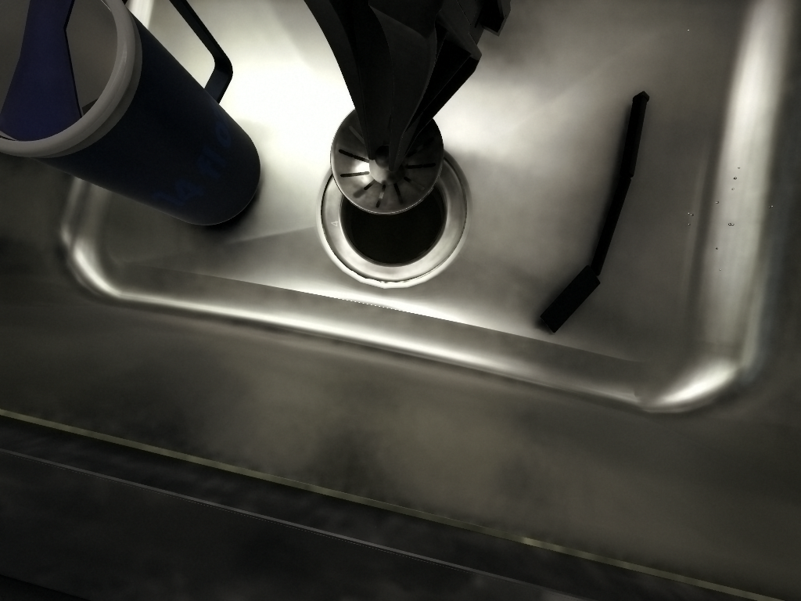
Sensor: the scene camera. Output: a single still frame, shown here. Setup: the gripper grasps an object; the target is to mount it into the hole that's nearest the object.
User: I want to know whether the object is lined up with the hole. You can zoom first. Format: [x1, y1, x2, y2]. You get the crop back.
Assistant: [160, 0, 570, 410]
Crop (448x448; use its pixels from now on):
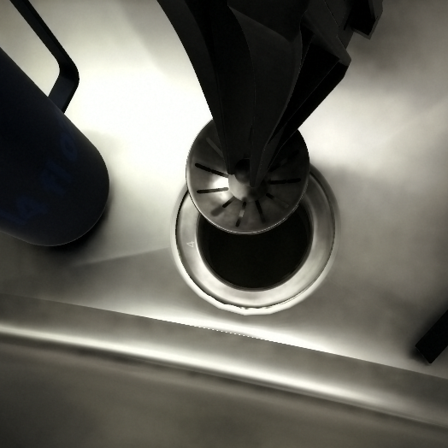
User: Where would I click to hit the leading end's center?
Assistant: [249, 181]
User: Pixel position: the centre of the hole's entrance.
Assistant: [253, 229]
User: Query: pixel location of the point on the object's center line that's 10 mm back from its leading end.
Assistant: [247, 175]
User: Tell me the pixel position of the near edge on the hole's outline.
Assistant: [272, 309]
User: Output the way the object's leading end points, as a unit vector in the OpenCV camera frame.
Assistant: [0.10, -0.04, 0.99]
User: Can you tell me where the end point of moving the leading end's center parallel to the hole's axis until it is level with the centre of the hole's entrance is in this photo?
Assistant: [250, 185]
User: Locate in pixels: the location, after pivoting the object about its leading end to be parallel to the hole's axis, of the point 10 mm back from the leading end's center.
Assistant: [248, 174]
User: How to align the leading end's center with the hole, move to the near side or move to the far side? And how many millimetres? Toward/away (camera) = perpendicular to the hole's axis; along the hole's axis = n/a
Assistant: 32 mm to the near side
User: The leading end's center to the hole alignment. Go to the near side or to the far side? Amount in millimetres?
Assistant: 32 mm to the near side
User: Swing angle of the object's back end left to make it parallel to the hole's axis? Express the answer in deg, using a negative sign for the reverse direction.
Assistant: -3
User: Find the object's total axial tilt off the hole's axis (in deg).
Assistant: 4
